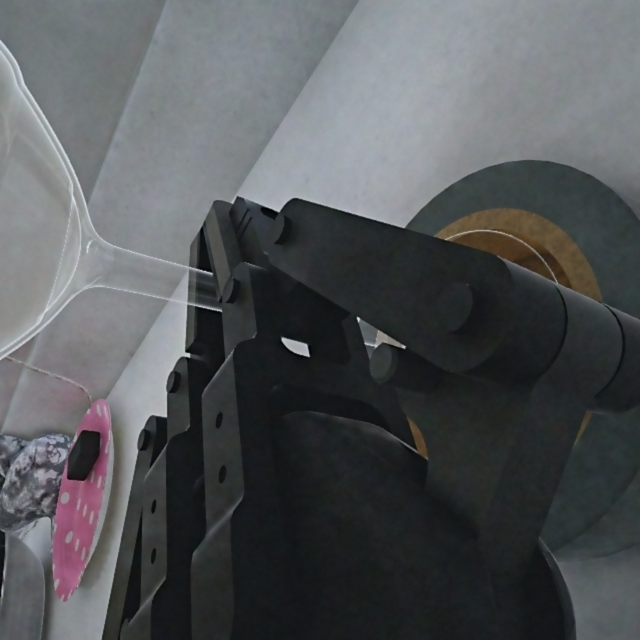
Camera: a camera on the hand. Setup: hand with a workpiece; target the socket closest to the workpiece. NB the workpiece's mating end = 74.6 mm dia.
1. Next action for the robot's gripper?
It's lined up and straight, so push it straight in.
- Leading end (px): (457, 350)
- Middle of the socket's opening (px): (464, 351)
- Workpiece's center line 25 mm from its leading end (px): (396, 336)
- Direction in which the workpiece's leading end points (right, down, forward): [0.82, 0.19, 0.54]
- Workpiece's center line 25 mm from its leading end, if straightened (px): (394, 336)
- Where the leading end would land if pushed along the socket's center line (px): (465, 352)
